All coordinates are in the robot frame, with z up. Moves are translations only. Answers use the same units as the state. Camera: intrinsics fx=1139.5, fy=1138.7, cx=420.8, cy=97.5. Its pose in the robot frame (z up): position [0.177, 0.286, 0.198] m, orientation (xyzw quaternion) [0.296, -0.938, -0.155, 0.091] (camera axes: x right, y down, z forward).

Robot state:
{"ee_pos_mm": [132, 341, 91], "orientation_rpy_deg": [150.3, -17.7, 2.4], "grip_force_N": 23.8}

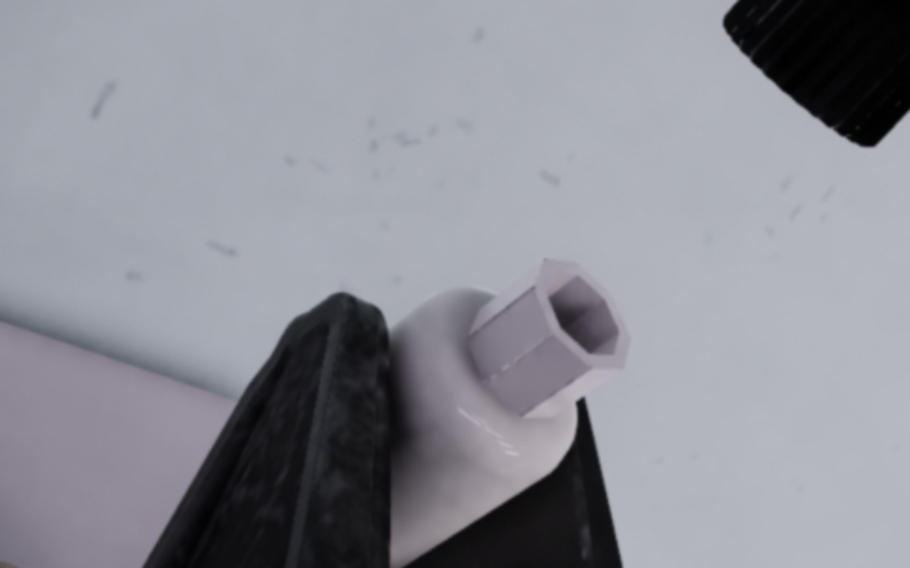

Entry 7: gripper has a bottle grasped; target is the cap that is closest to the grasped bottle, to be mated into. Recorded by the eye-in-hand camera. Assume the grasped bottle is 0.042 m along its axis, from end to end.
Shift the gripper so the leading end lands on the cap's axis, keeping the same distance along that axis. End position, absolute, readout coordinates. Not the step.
[132, 341, 91]
